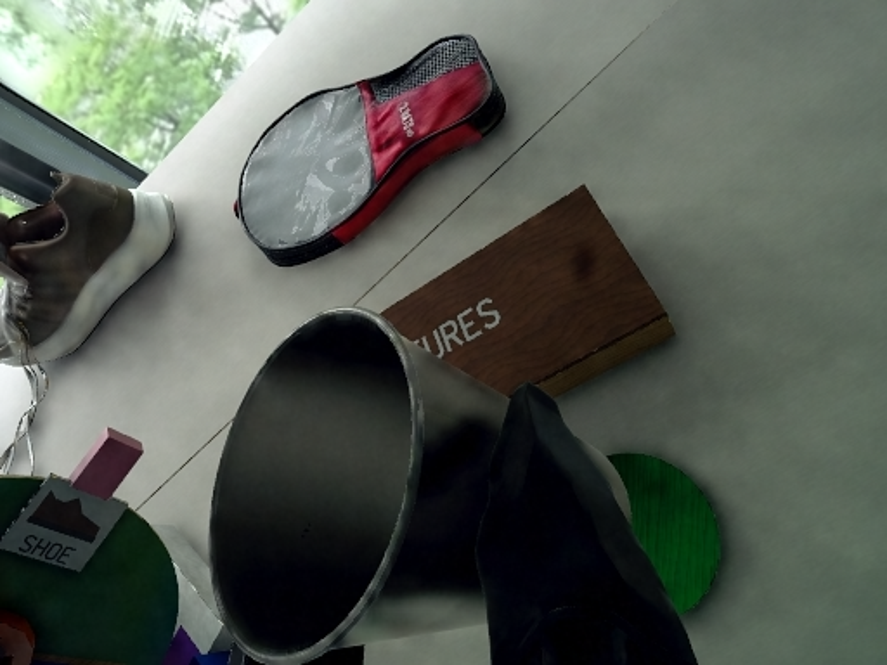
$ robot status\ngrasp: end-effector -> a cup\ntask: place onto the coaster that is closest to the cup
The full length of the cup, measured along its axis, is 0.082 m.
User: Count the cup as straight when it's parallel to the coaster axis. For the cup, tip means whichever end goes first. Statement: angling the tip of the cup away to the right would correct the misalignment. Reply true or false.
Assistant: false

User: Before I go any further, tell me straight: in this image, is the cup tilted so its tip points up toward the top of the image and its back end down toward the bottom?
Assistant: No

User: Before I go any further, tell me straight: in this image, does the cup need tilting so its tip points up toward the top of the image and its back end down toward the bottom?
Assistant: Yes

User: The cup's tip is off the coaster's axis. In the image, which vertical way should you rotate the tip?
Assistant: Up

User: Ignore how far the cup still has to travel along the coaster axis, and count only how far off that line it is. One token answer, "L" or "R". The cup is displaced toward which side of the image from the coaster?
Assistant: R

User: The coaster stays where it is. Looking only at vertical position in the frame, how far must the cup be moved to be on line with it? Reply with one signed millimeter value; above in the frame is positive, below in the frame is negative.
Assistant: +4.1 mm

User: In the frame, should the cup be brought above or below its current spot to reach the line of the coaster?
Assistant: Above

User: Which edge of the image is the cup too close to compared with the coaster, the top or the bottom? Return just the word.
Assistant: bottom
